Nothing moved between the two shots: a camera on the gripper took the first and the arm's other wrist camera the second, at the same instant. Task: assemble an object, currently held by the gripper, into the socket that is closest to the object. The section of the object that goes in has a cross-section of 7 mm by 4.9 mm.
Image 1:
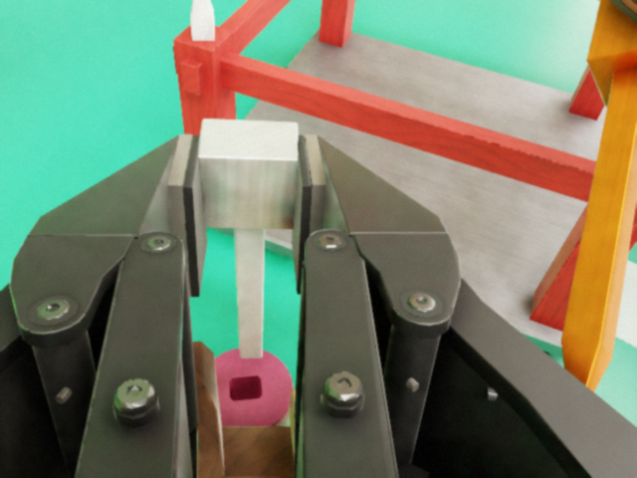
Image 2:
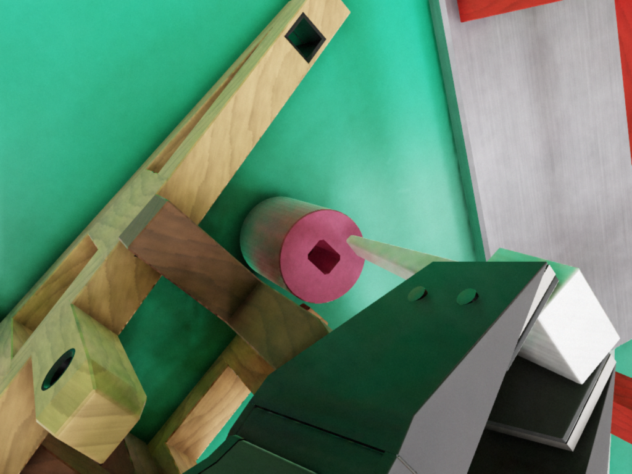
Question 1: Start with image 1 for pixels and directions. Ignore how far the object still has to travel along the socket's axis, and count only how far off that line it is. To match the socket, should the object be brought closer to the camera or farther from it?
Closer

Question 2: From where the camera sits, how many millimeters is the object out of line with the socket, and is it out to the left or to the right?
1.9 mm, to the right

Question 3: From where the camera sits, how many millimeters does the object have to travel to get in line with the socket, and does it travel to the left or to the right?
1.9 mm, to the left

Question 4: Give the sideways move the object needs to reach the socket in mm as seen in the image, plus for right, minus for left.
-1.9 mm

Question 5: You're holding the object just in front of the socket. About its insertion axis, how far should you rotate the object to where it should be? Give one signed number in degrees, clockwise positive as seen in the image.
-6°

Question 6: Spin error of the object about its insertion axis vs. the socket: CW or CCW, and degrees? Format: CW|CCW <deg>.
CW 6

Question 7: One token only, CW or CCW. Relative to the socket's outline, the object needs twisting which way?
CCW
